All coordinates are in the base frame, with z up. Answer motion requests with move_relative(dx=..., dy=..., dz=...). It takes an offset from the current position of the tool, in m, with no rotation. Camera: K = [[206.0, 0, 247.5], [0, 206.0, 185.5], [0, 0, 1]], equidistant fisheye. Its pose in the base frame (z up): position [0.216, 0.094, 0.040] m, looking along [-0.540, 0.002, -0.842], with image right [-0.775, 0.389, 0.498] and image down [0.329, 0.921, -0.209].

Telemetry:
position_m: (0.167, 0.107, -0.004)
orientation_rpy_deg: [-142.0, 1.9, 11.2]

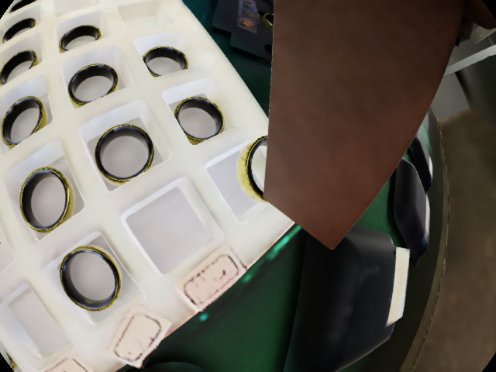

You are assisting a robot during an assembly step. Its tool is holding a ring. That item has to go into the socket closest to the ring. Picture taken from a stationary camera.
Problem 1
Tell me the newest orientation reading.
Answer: [-142.0, 1.9, 11.2]
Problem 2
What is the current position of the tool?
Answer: (0.167, 0.107, -0.004)
